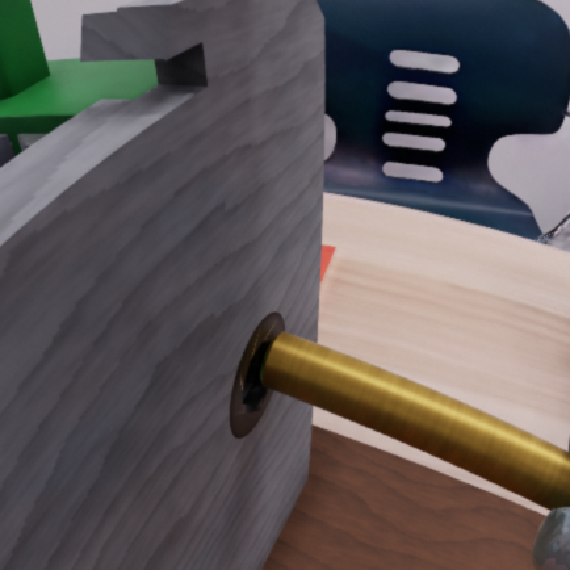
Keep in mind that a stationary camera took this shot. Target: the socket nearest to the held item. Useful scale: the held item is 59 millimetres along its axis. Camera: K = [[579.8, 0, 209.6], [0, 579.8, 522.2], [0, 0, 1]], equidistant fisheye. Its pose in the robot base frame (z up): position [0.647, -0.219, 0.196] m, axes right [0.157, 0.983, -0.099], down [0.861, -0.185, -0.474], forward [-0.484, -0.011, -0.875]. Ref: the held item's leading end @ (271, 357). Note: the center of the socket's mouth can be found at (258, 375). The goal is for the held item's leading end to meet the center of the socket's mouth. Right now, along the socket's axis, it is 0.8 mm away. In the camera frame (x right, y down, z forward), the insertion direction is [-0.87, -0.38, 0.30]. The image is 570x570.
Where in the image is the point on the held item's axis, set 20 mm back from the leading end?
(411, 413)
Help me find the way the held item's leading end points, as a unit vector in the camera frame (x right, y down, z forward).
[-0.88, -0.40, 0.25]
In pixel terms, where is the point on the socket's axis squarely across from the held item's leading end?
(263, 376)
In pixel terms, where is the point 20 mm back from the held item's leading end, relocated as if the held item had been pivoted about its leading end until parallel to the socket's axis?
(412, 408)
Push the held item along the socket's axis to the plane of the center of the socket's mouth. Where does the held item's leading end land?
(265, 356)
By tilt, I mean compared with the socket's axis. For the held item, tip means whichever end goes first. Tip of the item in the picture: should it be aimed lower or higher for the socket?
lower
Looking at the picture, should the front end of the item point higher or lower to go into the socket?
lower
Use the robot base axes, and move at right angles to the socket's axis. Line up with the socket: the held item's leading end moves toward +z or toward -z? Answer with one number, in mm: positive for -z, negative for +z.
2
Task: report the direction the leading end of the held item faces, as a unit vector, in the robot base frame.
[-0.60, -0.80, 0.06]
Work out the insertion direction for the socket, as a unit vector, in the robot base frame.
[-0.61, -0.79, 0.01]
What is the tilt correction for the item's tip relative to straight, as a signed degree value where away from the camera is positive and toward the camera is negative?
+3°
